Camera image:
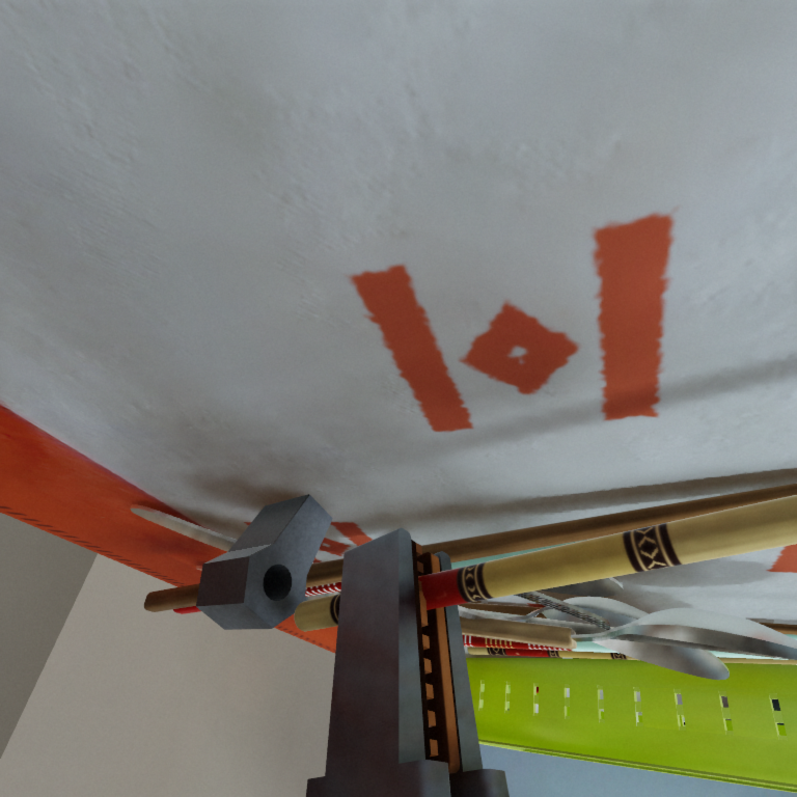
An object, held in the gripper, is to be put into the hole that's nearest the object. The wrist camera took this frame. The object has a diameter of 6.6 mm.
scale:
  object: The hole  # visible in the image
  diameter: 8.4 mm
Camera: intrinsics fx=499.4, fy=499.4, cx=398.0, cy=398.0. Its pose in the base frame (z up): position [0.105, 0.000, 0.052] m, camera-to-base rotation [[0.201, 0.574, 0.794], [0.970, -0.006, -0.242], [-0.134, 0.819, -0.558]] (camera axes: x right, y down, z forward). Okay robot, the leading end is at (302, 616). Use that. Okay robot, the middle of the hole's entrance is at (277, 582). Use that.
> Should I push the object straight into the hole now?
Not yet. Tilt the object's tail end 6° down in the image and 3° closer to the camera, pivoting on its leading end. Shift the object 8.1 mm up in the image and 4.1 mm closer to the camera. Then slide it straight in.
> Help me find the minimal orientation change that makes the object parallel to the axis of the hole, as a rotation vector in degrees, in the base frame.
[6, 3, 1]
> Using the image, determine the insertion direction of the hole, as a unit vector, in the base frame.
[0.49, -0.87, 0.00]
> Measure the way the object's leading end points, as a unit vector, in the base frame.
[0.46, -0.88, 0.11]
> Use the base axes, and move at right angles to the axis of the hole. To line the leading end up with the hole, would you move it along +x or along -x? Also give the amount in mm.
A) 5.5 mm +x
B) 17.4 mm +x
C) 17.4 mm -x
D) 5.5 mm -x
D
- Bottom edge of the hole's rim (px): (277, 601)
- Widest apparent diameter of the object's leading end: 30 px
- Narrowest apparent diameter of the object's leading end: 21 px
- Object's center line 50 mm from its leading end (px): (484, 580)
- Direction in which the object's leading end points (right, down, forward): [-0.78, 0.36, 0.52]
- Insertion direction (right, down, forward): [-0.75, 0.28, 0.60]
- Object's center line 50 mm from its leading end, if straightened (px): (480, 610)
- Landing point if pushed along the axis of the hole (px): (291, 617)
